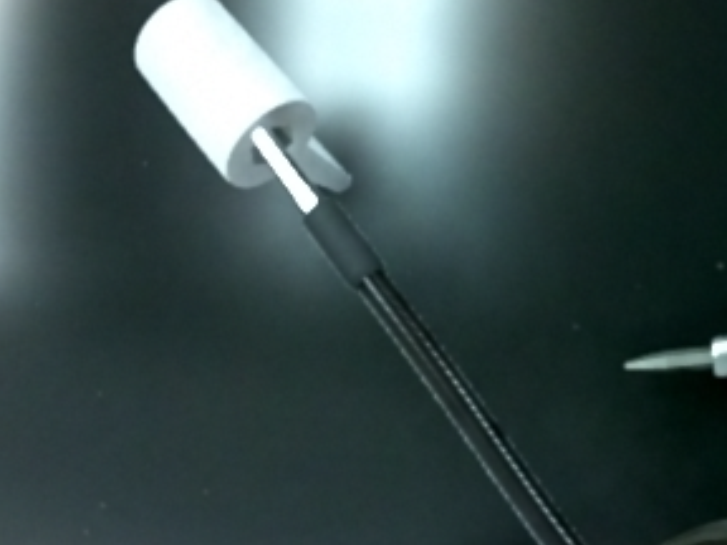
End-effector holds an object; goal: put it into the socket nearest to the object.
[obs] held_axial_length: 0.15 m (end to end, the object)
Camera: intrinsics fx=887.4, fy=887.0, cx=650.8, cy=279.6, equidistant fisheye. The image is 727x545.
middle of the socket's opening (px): (272, 145)
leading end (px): (258, 130)
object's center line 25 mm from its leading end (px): (331, 233)
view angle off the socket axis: 58.6 degrees
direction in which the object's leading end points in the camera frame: [-0.66, -0.73, 0.19]
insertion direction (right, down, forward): [-0.71, -0.69, 0.14]
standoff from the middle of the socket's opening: 0.5 mm
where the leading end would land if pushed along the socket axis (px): (256, 128)
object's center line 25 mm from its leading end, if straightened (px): (343, 226)
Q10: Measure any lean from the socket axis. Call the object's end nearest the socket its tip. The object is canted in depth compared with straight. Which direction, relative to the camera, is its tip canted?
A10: Away from the camera
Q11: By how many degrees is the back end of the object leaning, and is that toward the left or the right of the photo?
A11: 4.8°, toward the left.
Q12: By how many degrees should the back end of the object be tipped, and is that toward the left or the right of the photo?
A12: 4.8°, toward the right.
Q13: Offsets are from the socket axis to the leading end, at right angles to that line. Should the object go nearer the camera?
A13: No
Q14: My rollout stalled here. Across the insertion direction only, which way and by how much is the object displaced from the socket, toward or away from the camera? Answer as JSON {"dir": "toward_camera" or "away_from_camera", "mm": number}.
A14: {"dir": "toward_camera", "mm": 7.7}
